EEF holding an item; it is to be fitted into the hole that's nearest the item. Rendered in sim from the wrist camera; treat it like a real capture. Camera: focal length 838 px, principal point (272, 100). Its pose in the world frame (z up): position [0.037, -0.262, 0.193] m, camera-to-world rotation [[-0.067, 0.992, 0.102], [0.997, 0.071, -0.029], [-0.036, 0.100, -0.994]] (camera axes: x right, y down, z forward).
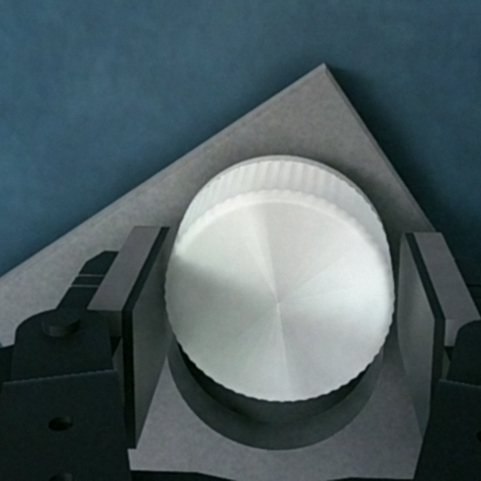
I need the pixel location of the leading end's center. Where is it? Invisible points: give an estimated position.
(282, 255)
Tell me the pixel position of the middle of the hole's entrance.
(273, 345)
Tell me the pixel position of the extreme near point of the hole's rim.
(283, 238)
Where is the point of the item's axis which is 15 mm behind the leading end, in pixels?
(280, 292)
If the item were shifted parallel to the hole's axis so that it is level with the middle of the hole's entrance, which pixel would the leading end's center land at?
(283, 248)
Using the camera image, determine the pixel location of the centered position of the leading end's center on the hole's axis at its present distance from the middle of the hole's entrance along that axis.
(273, 356)
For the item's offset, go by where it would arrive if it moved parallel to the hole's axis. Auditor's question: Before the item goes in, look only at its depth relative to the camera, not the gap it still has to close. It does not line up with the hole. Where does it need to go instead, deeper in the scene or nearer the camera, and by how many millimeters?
Deeper in the scene, 20 mm
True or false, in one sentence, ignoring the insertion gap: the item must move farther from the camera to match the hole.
True, it must move farther from the camera.
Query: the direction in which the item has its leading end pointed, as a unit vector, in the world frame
[-0.15, -0.01, -0.99]
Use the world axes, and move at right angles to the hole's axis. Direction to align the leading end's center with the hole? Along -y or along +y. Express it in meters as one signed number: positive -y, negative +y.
0.000
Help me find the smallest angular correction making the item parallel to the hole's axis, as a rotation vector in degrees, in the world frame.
[0, -9, 0]
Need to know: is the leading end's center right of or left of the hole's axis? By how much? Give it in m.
0.000 m
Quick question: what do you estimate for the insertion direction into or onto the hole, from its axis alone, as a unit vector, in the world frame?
[0.00, 0.00, -1.00]
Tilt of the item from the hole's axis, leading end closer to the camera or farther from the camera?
closer
